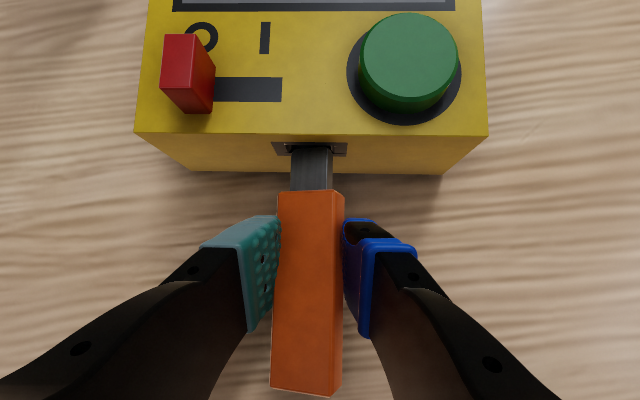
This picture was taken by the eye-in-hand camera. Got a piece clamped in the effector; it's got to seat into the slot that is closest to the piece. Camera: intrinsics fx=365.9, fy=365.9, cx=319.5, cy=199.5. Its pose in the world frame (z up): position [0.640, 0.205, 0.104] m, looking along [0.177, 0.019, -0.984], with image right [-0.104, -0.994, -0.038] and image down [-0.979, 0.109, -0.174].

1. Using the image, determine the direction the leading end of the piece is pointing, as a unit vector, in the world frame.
[0.99, -0.13, 0.01]
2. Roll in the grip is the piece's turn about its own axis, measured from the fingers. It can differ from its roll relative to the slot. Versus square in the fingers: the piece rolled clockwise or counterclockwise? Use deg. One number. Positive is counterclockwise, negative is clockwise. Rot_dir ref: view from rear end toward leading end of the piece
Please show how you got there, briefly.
Across its leading end, its midline runs from (294, 151) to (330, 147)
Square in the fingers, that would run from (292, 149) to (331, 149)
So it's rolled about 18° counterclockwise
So: 18
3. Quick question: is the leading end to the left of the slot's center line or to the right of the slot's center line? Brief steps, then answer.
Leading end at (312, 149), slot at (310, 149)
Gap along the axis ≈ 0.8 mm
Pushed straight in, it lands at (312, 147)
Its miss has a component of 1.9 px right
Scale that way ≈ 3.08 px/mm
Offset = 1.9 / 3.08 = 0.6 mm
So: Right
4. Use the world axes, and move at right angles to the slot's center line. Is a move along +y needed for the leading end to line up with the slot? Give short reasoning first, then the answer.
Move right ≈ -0.6 mm, along [-0.13, -0.99, -0.07]
Move to the far side ≈ 2.5 mm, along [0.01, 0.07, -1.00]
y: -0.6 × -0.99 + 2.5 × 0.07 = 0.8 mm
So: Yes
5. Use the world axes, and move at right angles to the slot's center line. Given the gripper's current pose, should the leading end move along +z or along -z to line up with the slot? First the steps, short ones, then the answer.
Move right ≈ -0.6 mm, along [-0.13, -0.99, -0.07]
Move to the far side ≈ 2.5 mm, along [0.01, 0.07, -1.00]
z: -0.6 × -0.07 + 2.5 × -1.0 = -2.5 mm
So: -z
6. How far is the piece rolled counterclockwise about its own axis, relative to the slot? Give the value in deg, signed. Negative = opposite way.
19
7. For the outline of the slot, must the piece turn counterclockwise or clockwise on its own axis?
Clockwise
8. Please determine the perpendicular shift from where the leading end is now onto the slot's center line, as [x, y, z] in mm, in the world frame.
[0.1, 0.8, -2.4]
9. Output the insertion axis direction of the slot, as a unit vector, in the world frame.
[0.99, -0.13, 0.00]
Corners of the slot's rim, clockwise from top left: (286, 145), (332, 146), (332, 153), (289, 152)
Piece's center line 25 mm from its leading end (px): (309, 227)
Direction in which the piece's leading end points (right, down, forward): [0.02, -0.99, 0.16]
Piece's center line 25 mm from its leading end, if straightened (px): (310, 227)
